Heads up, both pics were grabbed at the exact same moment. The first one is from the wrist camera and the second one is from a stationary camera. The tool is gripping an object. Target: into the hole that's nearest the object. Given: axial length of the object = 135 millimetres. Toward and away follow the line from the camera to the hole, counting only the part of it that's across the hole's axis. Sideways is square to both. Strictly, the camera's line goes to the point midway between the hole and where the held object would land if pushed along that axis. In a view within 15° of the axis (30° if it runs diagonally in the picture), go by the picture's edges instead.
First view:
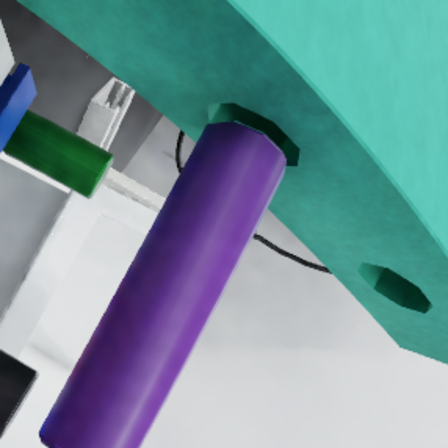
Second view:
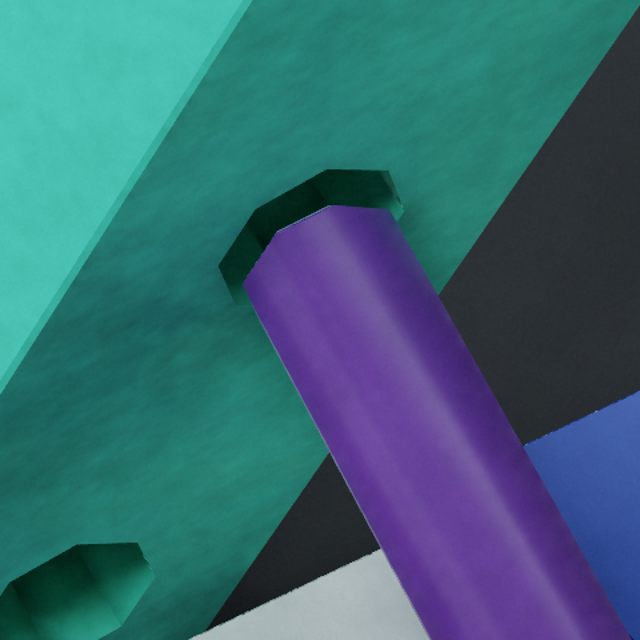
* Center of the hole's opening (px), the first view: x=253, y=135
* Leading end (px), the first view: x=249, y=143
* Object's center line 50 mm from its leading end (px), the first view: x=141, y=347
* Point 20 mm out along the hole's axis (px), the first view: x=209, y=210
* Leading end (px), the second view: x=318, y=254
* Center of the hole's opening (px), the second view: x=311, y=238
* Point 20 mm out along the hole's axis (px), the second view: x=394, y=371
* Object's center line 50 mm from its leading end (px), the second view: x=507, y=599
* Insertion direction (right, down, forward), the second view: [-0.42, -0.71, 0.57]
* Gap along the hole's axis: 2.4 mm
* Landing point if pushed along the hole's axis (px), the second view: x=308, y=238
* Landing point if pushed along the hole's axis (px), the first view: x=254, y=134

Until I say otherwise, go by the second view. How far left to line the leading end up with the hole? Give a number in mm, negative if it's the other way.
-0.3

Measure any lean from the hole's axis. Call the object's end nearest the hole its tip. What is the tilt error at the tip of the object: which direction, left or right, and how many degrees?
Right, 3°

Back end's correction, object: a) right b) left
a

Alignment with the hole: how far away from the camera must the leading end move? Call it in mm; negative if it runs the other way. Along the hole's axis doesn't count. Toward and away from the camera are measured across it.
0.2

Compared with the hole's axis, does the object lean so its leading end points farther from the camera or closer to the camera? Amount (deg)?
Farther, 3°

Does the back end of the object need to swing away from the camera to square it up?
Yes

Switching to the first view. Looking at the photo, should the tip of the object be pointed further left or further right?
It should be pointed further right.

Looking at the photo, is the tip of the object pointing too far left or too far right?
It's pointing too far left.
